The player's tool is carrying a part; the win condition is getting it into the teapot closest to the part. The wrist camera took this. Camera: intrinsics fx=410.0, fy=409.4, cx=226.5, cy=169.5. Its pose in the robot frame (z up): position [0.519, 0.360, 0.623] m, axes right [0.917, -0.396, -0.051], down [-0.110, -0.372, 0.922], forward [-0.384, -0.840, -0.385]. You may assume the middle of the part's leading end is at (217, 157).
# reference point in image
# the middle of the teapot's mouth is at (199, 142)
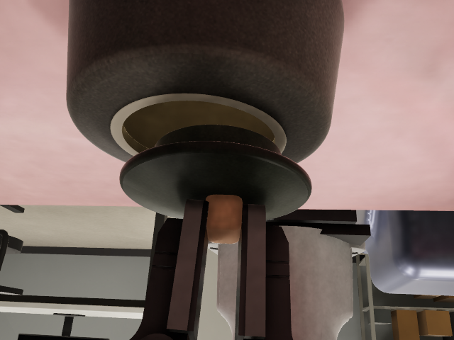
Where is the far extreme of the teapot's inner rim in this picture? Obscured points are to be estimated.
(198, 170)
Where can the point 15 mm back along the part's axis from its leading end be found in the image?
(215, 199)
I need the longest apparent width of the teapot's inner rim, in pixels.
153
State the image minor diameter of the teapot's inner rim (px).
68
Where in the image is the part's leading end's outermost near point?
(221, 124)
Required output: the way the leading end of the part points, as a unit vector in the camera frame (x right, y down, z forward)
[0.04, -0.90, 0.43]
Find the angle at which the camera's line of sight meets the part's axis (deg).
63
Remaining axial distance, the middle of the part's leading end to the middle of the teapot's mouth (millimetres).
5.0 mm
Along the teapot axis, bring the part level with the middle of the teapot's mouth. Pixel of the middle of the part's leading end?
(218, 143)
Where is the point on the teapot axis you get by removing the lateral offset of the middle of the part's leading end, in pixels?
(197, 155)
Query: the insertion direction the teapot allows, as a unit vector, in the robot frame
[0.00, 0.00, -1.00]
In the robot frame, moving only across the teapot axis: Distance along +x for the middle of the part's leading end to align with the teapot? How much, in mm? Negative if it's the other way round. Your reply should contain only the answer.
-5.7
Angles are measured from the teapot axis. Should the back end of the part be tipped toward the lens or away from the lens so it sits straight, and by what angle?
Away from the lens, 3°
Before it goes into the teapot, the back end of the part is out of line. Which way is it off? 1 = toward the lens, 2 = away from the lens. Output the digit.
1
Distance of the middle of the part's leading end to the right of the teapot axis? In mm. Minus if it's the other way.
6.6
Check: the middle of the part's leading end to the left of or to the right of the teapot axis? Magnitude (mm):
6.6 mm right
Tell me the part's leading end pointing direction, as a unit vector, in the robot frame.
[-0.02, -0.04, -1.00]
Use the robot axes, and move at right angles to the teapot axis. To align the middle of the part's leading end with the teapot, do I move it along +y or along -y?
+y
